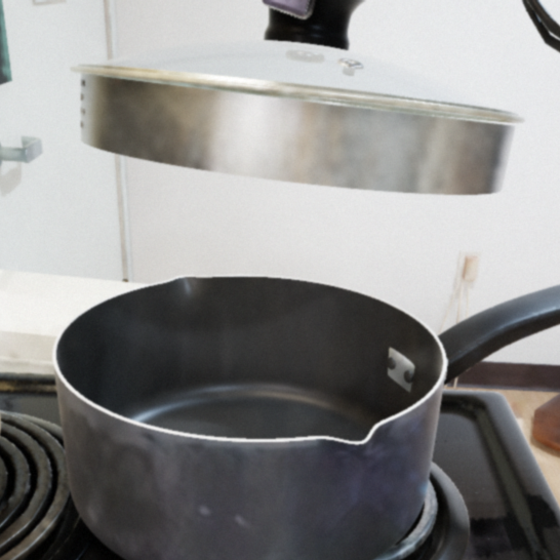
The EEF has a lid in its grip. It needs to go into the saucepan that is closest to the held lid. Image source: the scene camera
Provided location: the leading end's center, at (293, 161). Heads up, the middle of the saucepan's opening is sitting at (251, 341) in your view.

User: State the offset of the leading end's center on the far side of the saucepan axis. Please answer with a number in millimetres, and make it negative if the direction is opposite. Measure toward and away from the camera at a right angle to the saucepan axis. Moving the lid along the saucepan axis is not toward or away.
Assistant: 3.1
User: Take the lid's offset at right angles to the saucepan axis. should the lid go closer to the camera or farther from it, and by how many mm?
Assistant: closer to the camera, 3.1 mm
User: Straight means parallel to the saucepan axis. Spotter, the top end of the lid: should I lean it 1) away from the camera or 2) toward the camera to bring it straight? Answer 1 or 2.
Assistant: 2
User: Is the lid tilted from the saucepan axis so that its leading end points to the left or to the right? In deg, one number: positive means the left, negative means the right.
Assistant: 4
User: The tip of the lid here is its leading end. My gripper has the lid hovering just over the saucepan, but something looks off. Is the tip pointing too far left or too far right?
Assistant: Too far left.
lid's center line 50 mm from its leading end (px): (306, 47)
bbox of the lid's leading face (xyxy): [82, 135, 500, 197]
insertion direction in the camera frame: [-0.04, 0.87, 0.48]
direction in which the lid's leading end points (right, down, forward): [-0.11, 0.92, 0.38]
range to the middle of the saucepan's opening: 39.4 cm
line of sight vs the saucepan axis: 65 degrees
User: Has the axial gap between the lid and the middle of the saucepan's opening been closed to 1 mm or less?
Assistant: no
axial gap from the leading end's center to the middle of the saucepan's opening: 94.0 mm
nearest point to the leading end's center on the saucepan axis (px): (255, 161)
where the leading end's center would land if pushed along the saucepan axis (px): (285, 340)
